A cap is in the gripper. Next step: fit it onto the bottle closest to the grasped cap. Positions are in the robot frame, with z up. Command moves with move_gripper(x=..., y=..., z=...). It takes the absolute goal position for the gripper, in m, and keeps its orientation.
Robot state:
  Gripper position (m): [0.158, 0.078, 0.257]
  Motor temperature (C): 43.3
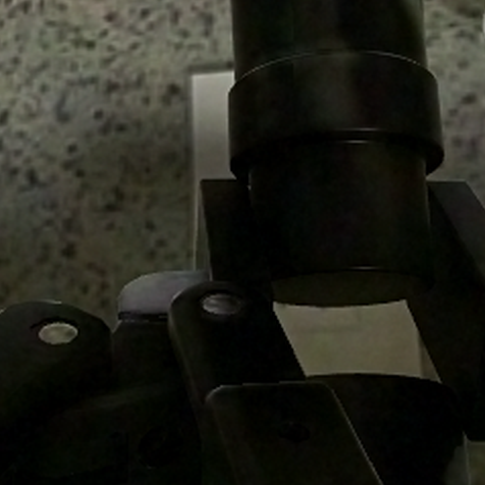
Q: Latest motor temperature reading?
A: 43.3 C
